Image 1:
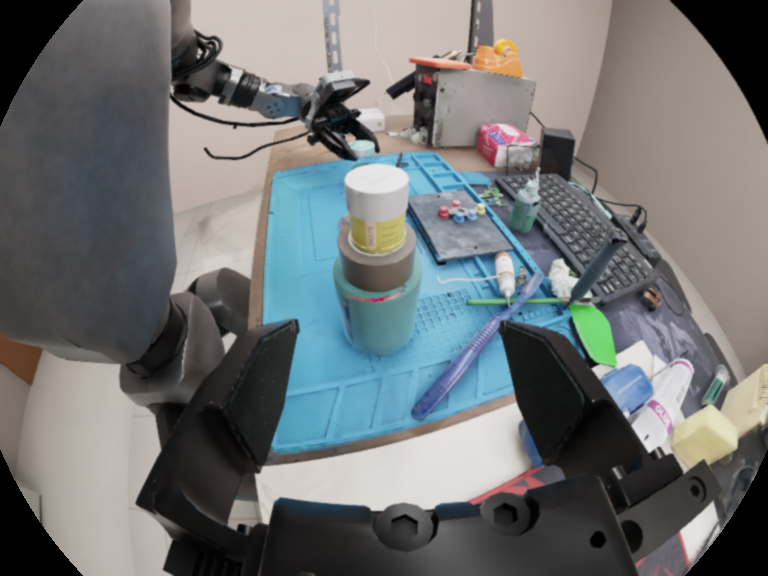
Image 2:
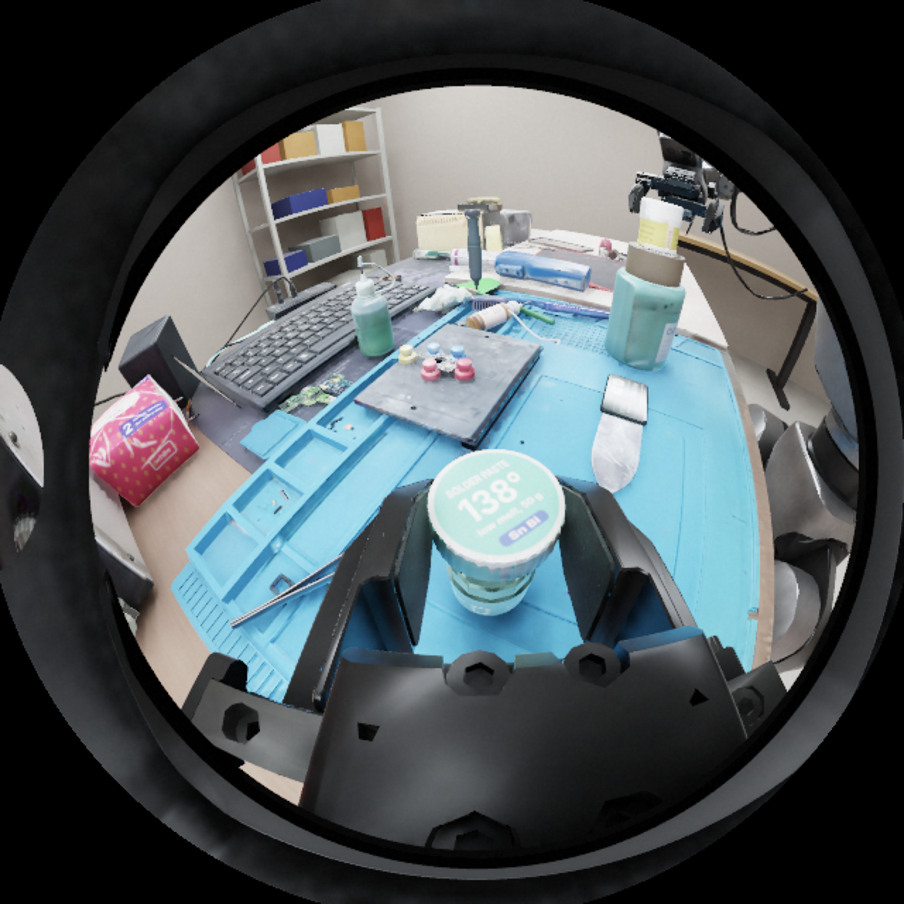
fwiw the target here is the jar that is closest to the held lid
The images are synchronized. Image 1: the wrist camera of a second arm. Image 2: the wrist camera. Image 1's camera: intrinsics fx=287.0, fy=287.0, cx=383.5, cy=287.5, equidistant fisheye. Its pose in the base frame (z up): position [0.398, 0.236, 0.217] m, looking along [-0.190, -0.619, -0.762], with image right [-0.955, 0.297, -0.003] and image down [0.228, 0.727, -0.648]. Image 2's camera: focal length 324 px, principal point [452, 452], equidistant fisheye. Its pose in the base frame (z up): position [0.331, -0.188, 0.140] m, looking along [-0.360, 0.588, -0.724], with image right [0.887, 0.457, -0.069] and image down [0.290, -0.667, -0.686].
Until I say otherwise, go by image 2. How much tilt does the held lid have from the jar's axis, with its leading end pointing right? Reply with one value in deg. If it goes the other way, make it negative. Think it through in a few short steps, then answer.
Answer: Leading end at [495, 522]
10 mm back along its center line: [496, 503]
If it were straight, that would be at [496, 503]
The difference has a component of 0.1 px right
At about 3.69 px/mm, that's 0.1 / 3.69 = 0.0 mm
Its top leans asin(0.0 / 10) = 0° that way
So: 0
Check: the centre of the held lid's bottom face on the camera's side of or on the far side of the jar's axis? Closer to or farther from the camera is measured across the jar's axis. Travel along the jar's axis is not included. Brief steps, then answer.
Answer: Image 2: leading end at [495, 522], jar at [492, 550]
Image 1: leading end at [361, 152], jar at [363, 167]
Let g be the gap along the axis, d the offset away from image 2's camera, and s the offset to the right in image 2
s ≈ 0.2 mm
In image 2 it looks 8.3 mm out along the axis: 0.44 g + 0.9 d = 8.3
In image 1 it looks 22.6 mm out along the axis: 0.9 g - 0.37 d - 0.23 s = 22.6
Solving: g = 24.1 mm, d = -2.6 mm
So: Camera's side
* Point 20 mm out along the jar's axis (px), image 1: [362, 155]
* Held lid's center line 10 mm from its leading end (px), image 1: [361, 146]
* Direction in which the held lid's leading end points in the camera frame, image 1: [0.00, 0.64, 0.77]
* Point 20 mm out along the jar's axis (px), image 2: [494, 522]
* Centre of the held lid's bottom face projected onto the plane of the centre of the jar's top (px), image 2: [492, 556]
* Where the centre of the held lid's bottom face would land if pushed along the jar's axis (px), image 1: [362, 167]
